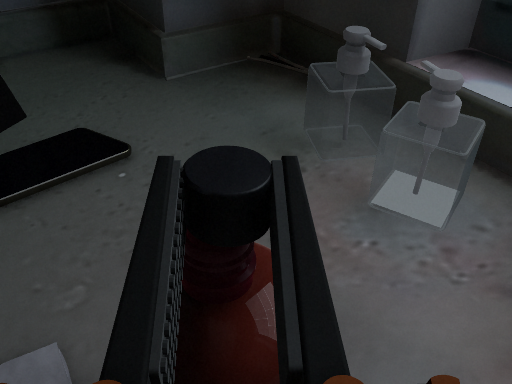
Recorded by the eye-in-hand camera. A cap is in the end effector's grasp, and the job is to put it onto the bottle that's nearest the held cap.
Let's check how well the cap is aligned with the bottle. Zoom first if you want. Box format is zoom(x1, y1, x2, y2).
zoom(120, 140, 290, 310)
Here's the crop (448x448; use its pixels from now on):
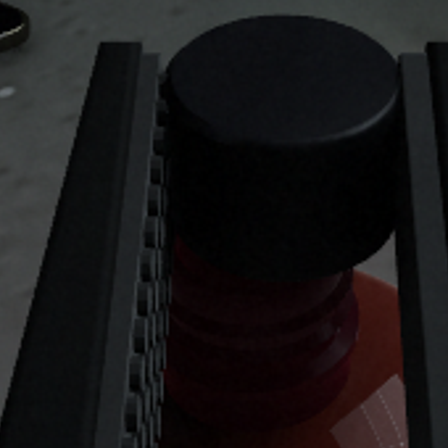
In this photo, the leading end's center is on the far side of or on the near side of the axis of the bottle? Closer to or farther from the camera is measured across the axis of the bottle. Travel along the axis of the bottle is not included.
Near side
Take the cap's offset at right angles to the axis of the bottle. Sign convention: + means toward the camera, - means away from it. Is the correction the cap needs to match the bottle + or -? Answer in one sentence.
The correction is -.
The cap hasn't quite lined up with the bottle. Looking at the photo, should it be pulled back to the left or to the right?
It should be pulled back to the left.
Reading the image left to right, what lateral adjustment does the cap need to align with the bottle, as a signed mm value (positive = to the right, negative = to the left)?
-4.0 mm
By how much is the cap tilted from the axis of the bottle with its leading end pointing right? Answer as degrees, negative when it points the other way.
-1
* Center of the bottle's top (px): [251, 235]
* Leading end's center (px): [285, 207]
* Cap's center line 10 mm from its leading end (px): [285, 137]
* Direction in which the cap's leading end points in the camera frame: [-0.03, 0.81, 0.59]
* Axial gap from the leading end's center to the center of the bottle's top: 5.7 mm
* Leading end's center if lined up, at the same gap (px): [250, 197]
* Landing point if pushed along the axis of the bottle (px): [286, 245]
